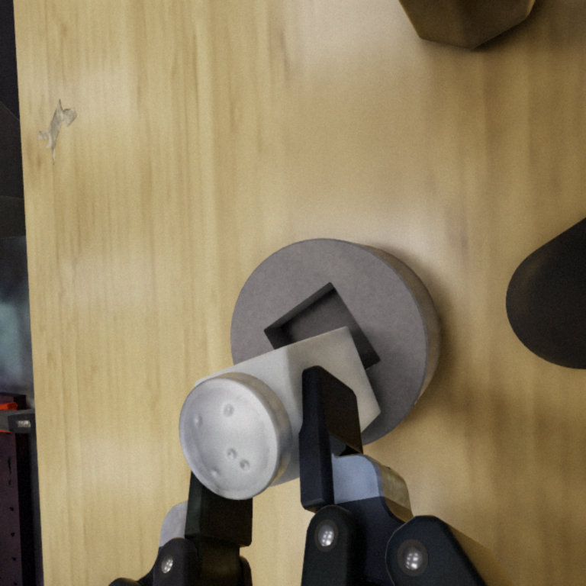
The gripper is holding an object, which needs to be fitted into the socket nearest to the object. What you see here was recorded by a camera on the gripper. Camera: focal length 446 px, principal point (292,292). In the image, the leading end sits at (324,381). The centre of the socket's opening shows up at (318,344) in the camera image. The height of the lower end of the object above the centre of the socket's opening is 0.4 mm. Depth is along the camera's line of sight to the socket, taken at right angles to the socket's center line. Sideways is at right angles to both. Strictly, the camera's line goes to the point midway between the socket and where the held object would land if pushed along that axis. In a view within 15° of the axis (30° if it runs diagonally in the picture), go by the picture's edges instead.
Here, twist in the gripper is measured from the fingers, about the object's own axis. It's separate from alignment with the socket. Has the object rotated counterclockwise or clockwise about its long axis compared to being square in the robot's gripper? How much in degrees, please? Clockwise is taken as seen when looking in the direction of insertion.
clockwise, 2°
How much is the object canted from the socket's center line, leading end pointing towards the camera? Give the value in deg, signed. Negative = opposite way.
1
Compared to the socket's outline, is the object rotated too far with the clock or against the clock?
with
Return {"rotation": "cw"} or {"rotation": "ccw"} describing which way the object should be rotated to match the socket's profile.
{"rotation": "ccw"}
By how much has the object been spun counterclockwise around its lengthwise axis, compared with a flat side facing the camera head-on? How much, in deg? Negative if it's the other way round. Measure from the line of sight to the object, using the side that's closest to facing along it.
-10
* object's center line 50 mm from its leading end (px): (256,421)
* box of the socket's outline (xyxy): [263, 281, 381, 405]
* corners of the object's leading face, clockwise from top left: (273,353), (348,325), (382,412), (303,434)
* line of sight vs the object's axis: 27°
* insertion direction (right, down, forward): [0.43, -0.04, 0.90]
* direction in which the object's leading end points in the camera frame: [0.45, -0.05, 0.89]
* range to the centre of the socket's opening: 17.4 cm
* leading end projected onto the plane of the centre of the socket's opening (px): (325,381)
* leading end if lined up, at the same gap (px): (318,344)
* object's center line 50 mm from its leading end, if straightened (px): (260,419)
